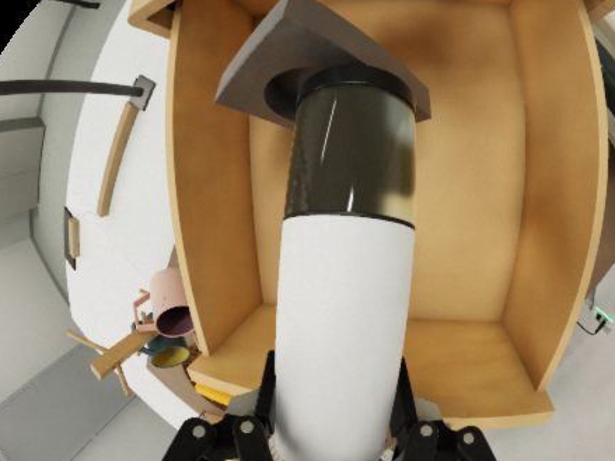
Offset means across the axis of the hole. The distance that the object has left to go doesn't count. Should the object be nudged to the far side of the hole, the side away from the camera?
Yes
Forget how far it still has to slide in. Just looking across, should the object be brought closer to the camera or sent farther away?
farther away
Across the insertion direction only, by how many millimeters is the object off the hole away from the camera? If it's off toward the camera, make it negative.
-17 mm
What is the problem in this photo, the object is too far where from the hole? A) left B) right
B
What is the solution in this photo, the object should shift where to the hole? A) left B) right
A
